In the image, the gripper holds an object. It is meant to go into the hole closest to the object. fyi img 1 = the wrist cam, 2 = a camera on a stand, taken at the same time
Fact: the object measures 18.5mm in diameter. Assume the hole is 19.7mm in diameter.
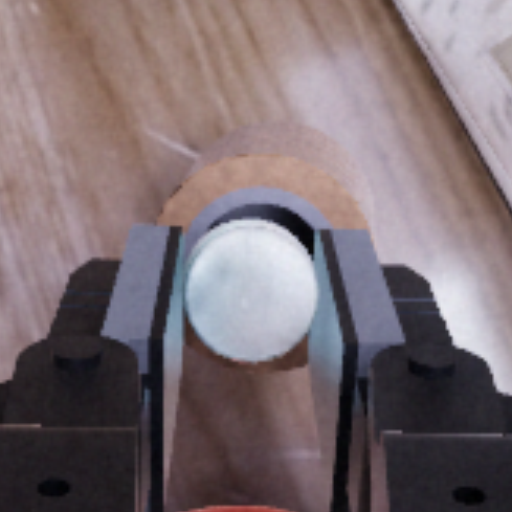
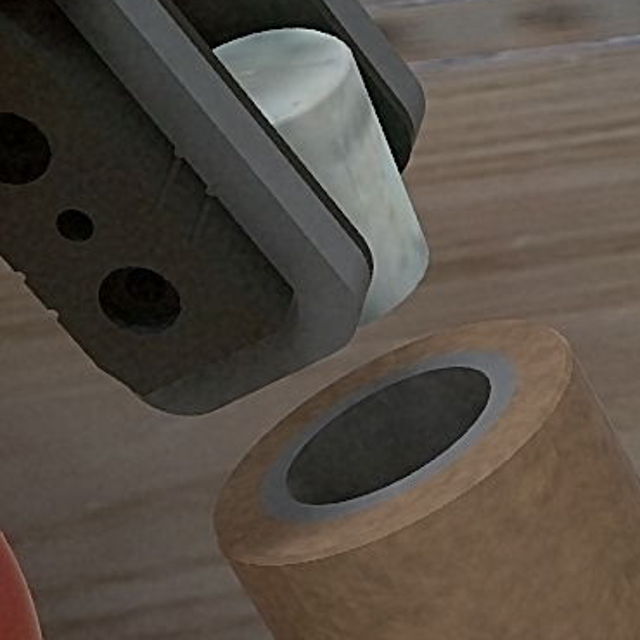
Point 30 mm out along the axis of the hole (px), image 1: (240, 332)
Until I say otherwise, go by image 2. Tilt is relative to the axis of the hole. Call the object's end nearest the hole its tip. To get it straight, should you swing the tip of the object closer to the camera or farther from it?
closer
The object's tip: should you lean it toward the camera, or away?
toward
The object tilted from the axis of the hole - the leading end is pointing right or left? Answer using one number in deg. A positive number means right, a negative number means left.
-9.4
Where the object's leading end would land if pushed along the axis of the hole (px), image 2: (404, 426)
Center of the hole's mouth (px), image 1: (261, 267)
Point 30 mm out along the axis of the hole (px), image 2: (220, 141)
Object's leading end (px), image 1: (248, 286)
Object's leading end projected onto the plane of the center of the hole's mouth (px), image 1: (258, 256)
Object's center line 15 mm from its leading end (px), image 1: (250, 293)
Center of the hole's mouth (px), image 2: (387, 434)
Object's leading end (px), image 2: (321, 279)
